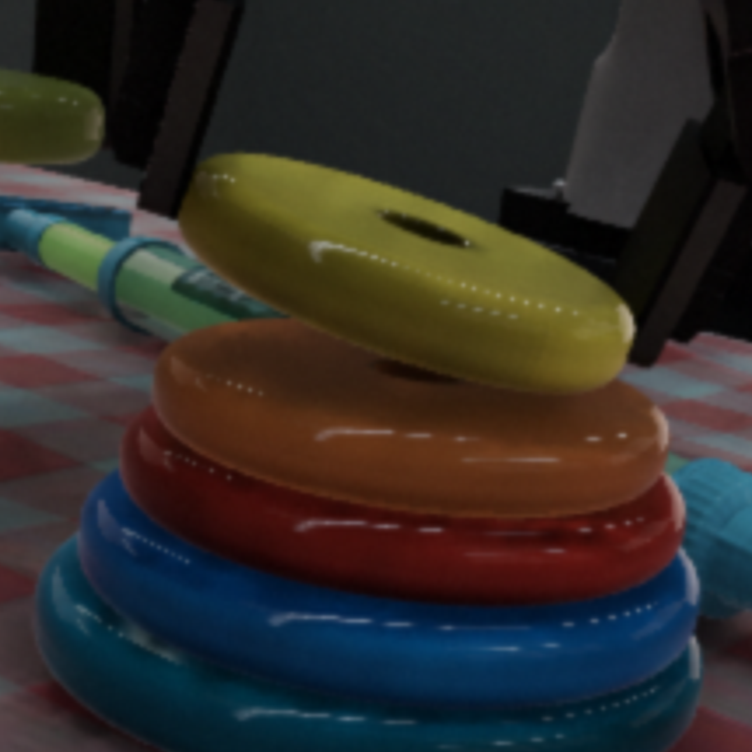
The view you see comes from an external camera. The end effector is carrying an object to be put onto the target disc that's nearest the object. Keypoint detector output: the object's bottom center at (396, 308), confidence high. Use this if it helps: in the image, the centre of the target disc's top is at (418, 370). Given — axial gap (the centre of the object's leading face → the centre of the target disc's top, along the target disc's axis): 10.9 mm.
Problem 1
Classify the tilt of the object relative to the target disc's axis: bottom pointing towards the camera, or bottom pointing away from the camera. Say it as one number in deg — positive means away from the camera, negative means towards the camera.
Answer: 2
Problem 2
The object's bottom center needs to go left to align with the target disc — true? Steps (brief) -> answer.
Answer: Bottom at (396, 308), target disc at (418, 370)
Gap along the axis ≈ 10.9 mm
Pushed straight on, it lands at (387, 373)
Its miss has a component of 30.0 px left
Scale that way ≈ 5.95 px/mm
Offset = 30.0 / 5.95 = 5.0 mm
Answer: No
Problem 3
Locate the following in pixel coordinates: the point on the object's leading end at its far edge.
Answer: (404, 268)
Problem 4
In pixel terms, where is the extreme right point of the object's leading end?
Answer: (603, 380)
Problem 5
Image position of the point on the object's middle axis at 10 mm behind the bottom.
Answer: (415, 251)
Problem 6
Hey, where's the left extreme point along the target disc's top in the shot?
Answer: (171, 336)
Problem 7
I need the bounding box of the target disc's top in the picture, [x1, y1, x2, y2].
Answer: [169, 315, 662, 440]
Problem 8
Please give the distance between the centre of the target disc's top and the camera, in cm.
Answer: 27.8 cm
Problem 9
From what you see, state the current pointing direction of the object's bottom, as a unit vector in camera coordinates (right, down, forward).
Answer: [-0.33, 0.88, 0.33]
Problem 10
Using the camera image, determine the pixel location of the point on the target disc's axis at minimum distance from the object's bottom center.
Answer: (427, 307)
